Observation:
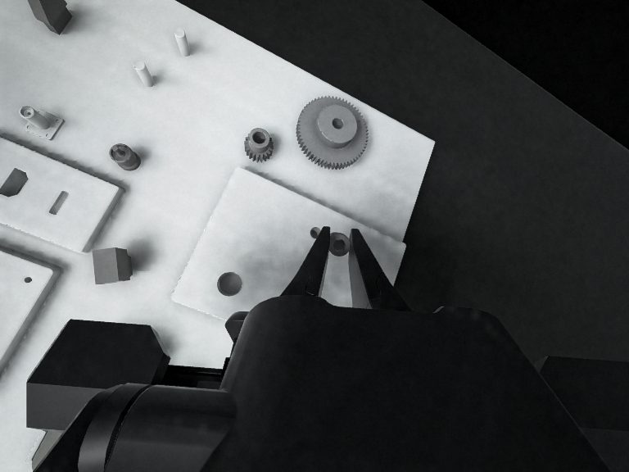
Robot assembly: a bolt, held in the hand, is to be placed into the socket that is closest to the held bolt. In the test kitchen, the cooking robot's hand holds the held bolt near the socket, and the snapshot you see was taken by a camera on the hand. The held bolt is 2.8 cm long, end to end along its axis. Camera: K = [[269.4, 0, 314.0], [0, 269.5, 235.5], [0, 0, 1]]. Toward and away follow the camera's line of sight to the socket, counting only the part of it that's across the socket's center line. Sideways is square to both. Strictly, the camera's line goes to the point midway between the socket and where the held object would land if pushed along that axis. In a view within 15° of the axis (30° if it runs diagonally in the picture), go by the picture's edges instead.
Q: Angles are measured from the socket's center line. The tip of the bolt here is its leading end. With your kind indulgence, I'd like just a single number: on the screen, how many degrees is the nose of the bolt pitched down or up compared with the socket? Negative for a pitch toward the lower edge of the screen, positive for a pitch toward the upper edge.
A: +9°

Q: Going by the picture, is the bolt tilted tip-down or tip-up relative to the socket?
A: tip-up

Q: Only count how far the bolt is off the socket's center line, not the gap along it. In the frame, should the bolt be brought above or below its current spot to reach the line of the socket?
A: Above

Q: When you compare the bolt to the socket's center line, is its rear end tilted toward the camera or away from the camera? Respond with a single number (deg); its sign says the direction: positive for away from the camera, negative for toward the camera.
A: -18

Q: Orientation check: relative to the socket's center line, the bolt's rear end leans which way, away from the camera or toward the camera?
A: toward

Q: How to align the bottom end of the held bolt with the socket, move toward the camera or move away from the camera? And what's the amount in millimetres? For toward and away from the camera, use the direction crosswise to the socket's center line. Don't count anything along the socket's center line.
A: toward, 1 mm

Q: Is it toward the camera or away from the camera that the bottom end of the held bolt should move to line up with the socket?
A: toward

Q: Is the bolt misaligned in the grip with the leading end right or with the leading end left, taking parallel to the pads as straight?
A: left
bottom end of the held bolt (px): (334, 237)
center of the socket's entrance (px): (316, 232)
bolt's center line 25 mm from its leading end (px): (339, 244)
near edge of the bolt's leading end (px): (329, 240)
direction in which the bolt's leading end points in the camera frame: [-0.02, -0.15, 0.99]
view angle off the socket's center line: 16°

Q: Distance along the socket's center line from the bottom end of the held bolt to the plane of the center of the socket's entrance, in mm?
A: Hard to tell from this far: probably 13 to 35 mm. A closer look would help.
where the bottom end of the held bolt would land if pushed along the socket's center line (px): (323, 242)
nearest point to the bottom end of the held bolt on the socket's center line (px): (326, 226)
